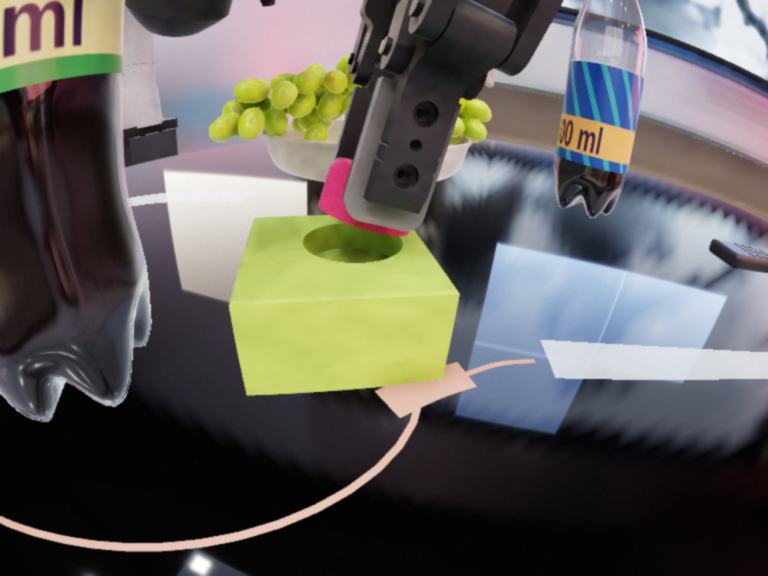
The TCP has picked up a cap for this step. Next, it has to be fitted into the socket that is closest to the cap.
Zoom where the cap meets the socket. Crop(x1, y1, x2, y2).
crop(280, 150, 480, 350)
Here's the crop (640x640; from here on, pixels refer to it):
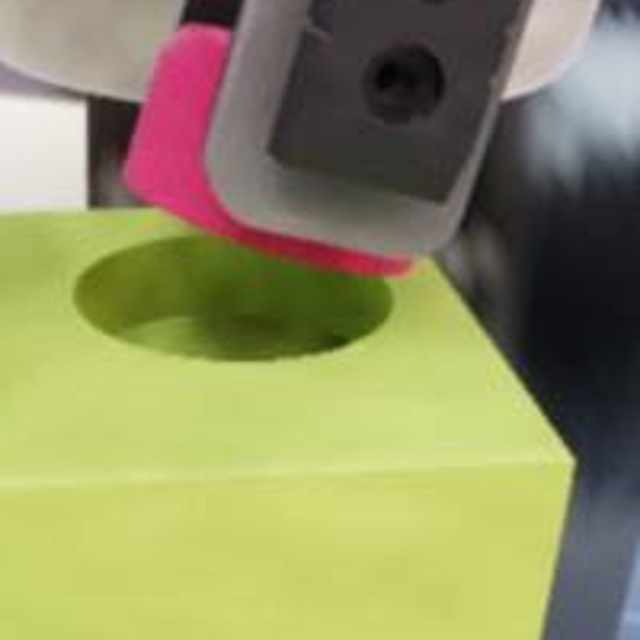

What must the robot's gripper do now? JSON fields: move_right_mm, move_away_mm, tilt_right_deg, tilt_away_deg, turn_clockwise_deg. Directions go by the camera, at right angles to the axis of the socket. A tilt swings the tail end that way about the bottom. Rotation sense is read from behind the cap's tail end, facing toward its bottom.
{"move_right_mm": -3.2, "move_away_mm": -3.8, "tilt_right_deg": -15, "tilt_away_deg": -7, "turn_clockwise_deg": 0}

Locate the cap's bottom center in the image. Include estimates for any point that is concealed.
(268, 217)

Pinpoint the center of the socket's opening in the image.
(233, 290)

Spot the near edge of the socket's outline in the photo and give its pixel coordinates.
(228, 361)

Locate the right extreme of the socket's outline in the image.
(393, 296)

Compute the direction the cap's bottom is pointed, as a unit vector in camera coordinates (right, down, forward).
[-0.32, 0.88, 0.35]

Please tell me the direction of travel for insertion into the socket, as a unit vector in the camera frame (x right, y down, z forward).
[-0.06, 0.87, 0.50]

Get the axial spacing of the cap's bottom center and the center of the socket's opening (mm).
6.5

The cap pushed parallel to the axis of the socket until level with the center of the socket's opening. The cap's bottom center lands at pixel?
(265, 276)

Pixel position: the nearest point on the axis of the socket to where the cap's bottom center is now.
(235, 229)
